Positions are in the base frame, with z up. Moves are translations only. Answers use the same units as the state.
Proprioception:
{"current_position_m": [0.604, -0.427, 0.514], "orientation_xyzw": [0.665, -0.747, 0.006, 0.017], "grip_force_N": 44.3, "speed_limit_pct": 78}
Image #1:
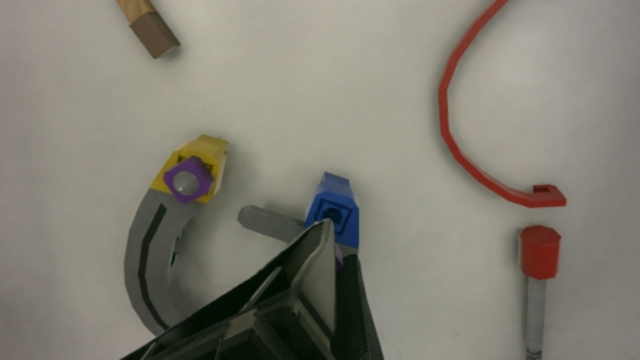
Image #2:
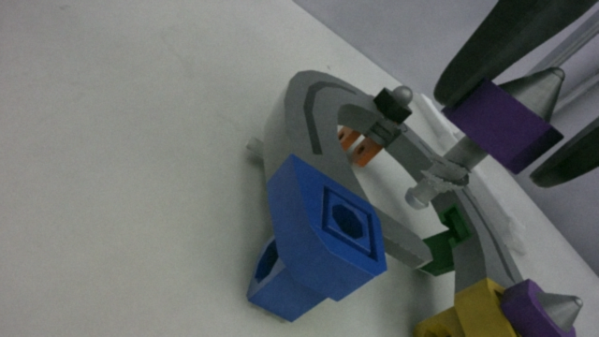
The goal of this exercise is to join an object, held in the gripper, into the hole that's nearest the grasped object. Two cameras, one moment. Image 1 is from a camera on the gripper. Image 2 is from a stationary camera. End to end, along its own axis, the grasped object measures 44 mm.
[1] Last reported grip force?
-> 44.3 N
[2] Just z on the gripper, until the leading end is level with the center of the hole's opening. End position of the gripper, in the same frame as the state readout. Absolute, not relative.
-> [0.604, -0.427, 0.498]
